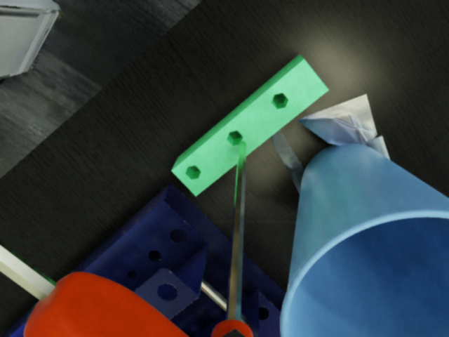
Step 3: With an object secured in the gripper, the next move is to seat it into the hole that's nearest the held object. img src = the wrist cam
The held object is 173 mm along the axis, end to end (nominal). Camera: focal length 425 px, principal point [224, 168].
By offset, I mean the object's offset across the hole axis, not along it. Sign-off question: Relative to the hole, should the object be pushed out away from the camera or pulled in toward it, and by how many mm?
In toward the camera, 2 mm
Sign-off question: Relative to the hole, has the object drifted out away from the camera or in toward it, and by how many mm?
Out away from the camera, 2 mm
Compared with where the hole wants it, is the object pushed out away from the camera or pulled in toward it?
Pushed out
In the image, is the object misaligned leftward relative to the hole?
No
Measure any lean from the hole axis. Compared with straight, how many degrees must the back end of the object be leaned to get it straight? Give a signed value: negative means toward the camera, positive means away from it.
-5°
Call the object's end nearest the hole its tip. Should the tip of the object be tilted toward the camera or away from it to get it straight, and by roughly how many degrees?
Away from the camera, 5°
